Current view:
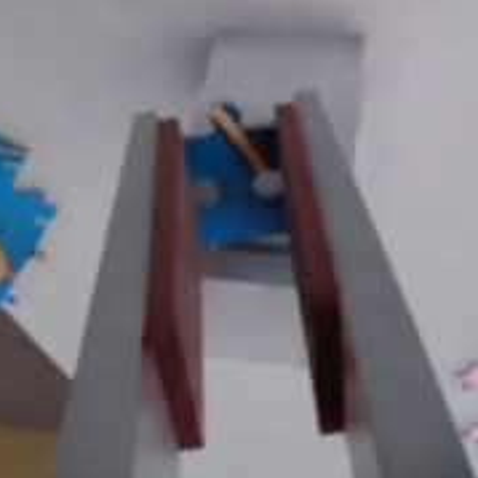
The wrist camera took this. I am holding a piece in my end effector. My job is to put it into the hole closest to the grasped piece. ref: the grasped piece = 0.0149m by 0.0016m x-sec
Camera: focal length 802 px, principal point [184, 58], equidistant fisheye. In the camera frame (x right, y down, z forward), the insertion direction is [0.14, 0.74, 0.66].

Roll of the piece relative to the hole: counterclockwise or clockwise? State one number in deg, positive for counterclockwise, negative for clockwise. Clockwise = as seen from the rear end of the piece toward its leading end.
+15
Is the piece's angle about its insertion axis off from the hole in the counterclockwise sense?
Yes.
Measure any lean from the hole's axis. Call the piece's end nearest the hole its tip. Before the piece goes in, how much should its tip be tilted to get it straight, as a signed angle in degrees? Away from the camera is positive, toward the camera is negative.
+14°
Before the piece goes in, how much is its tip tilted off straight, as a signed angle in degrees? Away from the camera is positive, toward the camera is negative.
-14°
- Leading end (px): [243, 236]
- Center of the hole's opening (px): [259, 247]
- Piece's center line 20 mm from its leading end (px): [228, 130]
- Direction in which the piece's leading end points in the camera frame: [0.15, 0.88, 0.46]
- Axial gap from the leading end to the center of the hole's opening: 3.8 mm
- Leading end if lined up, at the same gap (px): [258, 234]
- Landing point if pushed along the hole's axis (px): [245, 250]
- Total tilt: 14°
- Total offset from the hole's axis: 2.3 mm
